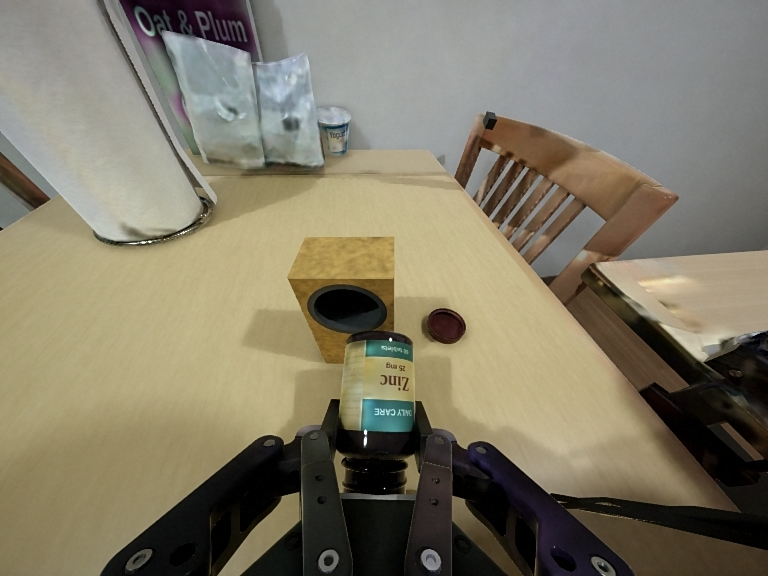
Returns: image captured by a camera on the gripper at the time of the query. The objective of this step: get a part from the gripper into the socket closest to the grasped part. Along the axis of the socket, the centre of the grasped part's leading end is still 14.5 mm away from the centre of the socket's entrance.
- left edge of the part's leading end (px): (347, 337)
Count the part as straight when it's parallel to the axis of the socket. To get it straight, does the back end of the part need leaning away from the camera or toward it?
Toward the camera
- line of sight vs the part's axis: 74°
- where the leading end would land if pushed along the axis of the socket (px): (380, 322)
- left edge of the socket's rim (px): (313, 308)
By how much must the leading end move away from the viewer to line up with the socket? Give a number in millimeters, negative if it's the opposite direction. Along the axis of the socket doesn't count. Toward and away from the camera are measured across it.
-8.6
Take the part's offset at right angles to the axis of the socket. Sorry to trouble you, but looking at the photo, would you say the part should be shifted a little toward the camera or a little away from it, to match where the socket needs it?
toward
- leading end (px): (380, 339)
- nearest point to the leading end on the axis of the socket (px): (344, 328)
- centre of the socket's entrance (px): (347, 312)
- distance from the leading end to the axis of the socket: 26.6 mm
